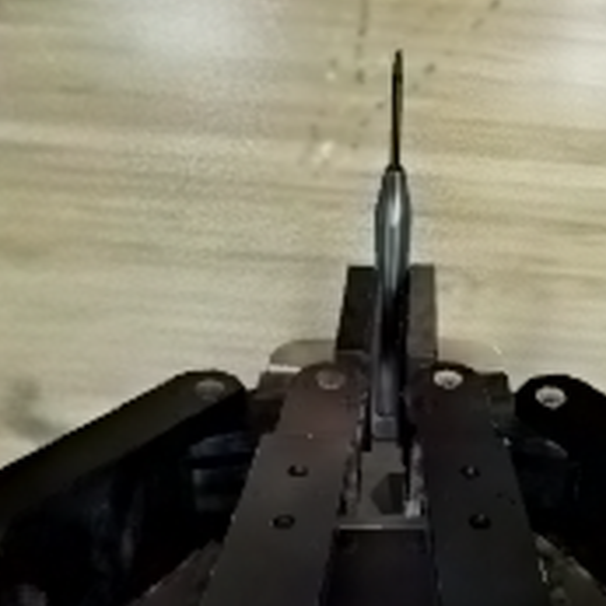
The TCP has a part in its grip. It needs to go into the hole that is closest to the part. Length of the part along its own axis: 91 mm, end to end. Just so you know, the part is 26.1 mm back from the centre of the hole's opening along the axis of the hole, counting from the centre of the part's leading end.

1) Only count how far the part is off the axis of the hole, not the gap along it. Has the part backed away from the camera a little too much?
No

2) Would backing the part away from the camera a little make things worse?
No

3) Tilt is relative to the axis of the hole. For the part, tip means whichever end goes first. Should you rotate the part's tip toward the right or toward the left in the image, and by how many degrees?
Toward the right, 8.2°

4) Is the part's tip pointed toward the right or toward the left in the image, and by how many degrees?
Toward the left, 8.2°

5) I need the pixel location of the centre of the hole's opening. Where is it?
(400, 492)

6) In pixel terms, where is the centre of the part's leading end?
(387, 432)

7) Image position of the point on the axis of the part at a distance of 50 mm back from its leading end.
(392, 248)

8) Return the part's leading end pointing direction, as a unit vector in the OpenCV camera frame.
[-0.07, 0.86, 0.50]

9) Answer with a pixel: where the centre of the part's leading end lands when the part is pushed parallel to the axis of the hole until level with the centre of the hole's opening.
(399, 508)

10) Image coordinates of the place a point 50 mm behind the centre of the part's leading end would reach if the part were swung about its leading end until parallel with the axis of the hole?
(357, 250)
